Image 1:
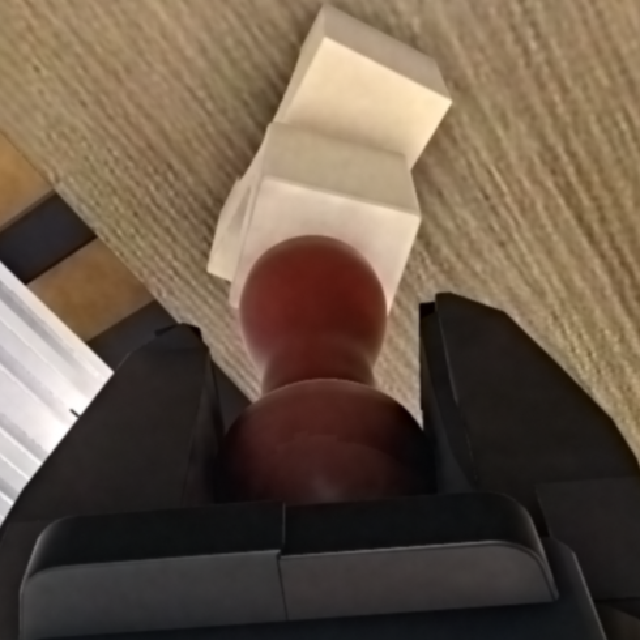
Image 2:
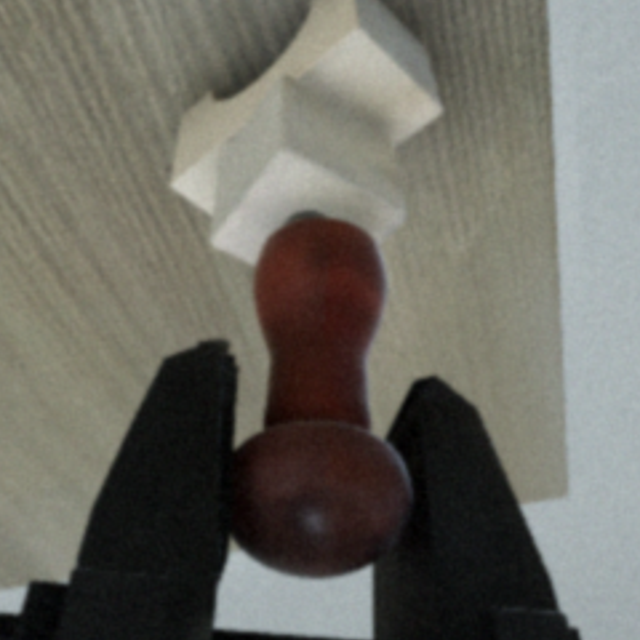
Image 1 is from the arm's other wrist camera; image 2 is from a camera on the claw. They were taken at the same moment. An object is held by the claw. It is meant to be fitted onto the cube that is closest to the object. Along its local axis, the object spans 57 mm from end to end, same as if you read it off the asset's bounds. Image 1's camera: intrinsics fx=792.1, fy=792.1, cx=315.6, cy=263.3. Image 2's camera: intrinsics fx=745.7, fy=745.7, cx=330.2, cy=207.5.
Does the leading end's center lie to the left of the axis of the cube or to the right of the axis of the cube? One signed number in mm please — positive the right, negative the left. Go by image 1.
-2.1

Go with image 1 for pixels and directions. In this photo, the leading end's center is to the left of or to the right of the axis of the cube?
Left

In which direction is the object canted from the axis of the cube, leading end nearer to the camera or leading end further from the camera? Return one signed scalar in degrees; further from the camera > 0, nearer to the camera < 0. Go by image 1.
3

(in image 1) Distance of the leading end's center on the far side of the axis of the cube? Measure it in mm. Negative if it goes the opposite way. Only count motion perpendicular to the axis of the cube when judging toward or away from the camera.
1.0

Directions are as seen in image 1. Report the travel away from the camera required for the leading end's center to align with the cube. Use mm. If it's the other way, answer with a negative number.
-1.0

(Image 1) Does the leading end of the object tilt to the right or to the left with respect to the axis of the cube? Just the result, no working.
Left

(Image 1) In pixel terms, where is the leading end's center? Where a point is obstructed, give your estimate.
(311, 293)

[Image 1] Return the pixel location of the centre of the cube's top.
(323, 264)

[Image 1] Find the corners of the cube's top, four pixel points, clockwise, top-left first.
(260, 175), (427, 217), (378, 343), (226, 309)

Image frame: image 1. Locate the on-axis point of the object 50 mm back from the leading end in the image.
(326, 501)

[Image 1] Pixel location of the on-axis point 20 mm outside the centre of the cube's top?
(323, 327)

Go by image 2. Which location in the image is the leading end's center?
(320, 260)

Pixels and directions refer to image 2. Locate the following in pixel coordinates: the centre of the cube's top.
(307, 231)

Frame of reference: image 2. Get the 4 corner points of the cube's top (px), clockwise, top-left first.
(284, 149), (411, 218), (326, 300), (204, 245)

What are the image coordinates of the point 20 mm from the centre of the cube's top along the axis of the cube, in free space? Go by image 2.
(310, 307)

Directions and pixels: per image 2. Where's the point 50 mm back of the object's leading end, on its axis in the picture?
(315, 516)

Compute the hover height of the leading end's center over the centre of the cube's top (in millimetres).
8.4 mm

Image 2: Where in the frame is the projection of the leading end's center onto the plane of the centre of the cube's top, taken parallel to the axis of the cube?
(319, 230)

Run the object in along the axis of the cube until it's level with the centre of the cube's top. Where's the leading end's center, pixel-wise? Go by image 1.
(311, 269)
